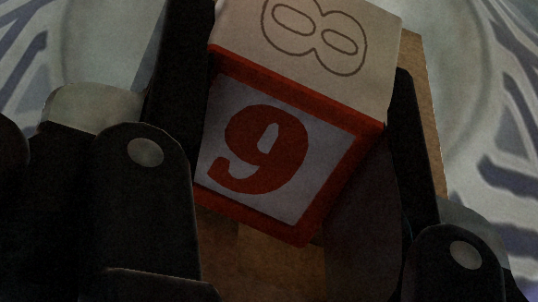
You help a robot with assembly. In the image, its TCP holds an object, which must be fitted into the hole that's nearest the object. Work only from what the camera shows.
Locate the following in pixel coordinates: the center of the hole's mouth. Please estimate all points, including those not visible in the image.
(322, 230)
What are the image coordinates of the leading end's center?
(240, 153)
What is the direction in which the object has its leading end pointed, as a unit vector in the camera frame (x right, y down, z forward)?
[-0.42, 0.70, 0.58]
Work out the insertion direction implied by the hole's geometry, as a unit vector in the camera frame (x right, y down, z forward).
[-0.42, 0.75, 0.51]
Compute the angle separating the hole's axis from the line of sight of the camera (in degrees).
51
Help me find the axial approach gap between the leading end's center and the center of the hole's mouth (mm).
4.1
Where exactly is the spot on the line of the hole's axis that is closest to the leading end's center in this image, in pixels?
(333, 214)
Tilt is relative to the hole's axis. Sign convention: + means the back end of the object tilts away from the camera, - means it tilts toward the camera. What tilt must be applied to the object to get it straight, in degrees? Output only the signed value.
+5
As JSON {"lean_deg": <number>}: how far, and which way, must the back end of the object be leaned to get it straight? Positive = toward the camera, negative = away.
{"lean_deg": -5}
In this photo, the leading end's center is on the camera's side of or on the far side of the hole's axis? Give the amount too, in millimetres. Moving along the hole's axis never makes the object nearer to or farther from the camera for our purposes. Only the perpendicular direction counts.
0.9 mm to the far side
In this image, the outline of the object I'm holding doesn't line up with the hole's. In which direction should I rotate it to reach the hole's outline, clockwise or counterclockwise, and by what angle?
Counterclockwise, 7°.
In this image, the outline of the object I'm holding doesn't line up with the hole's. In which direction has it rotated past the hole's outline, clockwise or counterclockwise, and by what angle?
Clockwise, 7°.
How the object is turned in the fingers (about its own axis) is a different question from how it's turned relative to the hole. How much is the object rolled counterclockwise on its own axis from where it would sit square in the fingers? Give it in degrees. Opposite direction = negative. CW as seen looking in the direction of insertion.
-8
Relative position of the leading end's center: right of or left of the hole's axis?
left
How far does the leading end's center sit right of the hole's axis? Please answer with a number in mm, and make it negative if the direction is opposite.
-18.4
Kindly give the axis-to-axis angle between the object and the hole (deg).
5
